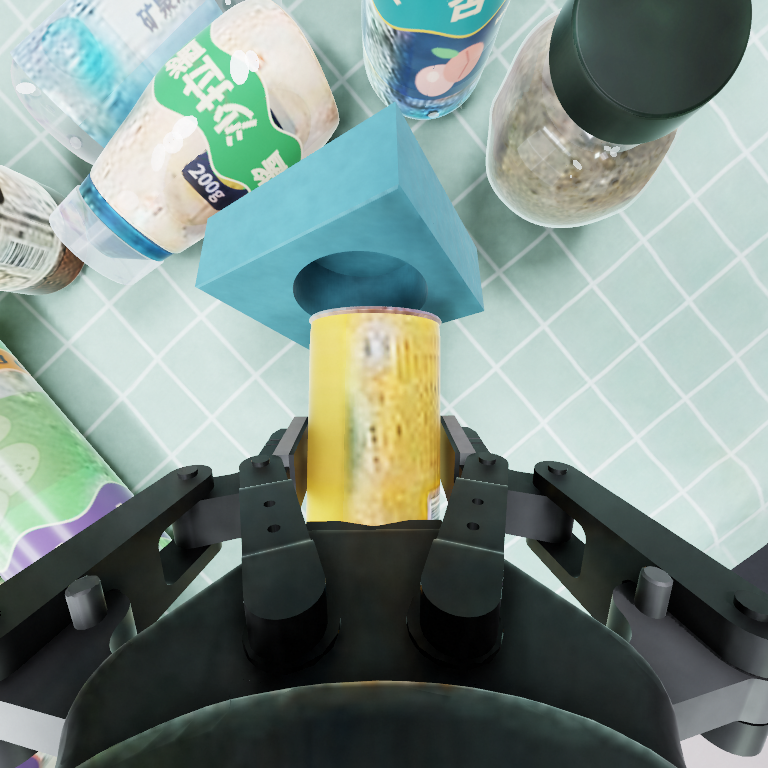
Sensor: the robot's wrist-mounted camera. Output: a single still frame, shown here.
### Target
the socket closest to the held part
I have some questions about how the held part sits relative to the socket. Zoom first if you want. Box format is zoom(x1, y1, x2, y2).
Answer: zoom(160, 250, 610, 700)
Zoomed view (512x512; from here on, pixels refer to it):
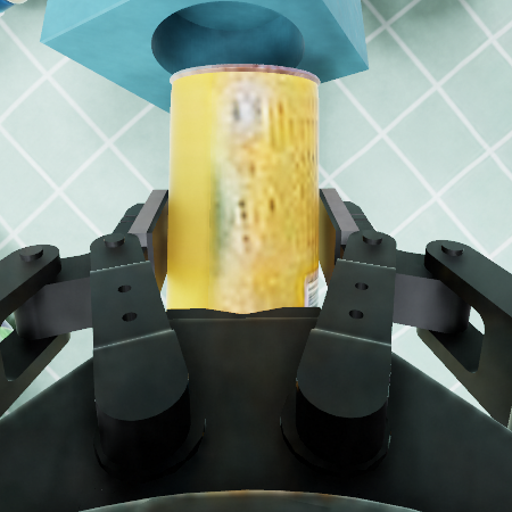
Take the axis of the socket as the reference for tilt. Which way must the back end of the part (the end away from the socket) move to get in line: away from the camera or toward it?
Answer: Toward it
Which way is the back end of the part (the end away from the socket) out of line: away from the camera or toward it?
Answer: Away from the camera
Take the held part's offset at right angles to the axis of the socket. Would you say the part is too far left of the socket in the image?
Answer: No
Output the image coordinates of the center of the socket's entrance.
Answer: (228, 52)
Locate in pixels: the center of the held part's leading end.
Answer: (245, 80)
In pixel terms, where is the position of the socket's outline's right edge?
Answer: (304, 53)
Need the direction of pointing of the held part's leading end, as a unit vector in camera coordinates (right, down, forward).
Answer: [0.01, -1.00, 0.03]
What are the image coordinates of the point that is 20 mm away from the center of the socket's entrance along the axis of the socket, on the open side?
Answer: (228, 104)
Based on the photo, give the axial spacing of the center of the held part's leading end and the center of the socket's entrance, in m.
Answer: 0.010
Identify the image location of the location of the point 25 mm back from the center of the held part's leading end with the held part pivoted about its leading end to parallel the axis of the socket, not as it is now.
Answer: (245, 149)
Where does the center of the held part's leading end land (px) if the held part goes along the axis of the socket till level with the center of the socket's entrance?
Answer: (245, 54)
